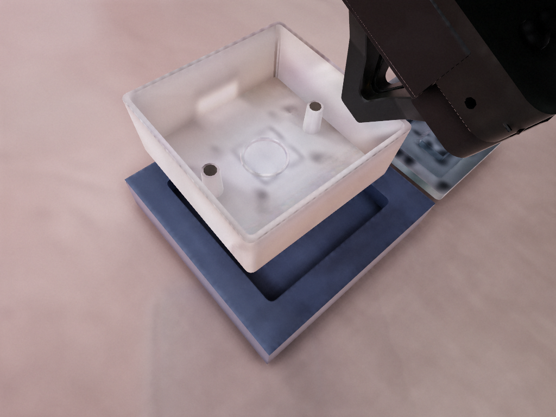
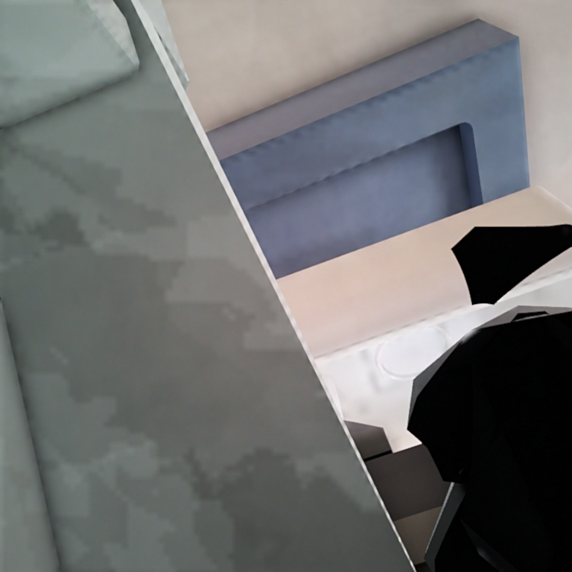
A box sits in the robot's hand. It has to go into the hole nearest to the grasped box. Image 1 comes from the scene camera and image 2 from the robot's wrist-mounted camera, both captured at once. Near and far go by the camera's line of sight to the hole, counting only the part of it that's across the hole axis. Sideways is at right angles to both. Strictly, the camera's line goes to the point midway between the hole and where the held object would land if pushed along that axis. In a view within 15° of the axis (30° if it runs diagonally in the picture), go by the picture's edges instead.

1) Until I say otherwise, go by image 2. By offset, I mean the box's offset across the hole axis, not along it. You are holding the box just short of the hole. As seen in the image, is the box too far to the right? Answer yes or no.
Yes

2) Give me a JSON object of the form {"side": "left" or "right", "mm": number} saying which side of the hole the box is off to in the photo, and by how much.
{"side": "right", "mm": 5.4}

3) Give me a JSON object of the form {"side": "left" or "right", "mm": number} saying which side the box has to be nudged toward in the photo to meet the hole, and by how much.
{"side": "left", "mm": 5.4}

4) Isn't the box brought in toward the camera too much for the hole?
No

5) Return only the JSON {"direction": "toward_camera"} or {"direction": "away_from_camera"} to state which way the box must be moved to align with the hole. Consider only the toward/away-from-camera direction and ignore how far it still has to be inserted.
{"direction": "toward_camera"}

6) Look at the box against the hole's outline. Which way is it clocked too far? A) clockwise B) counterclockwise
A

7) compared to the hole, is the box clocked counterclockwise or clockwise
clockwise

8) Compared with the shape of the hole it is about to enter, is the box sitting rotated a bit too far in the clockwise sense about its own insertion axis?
Yes
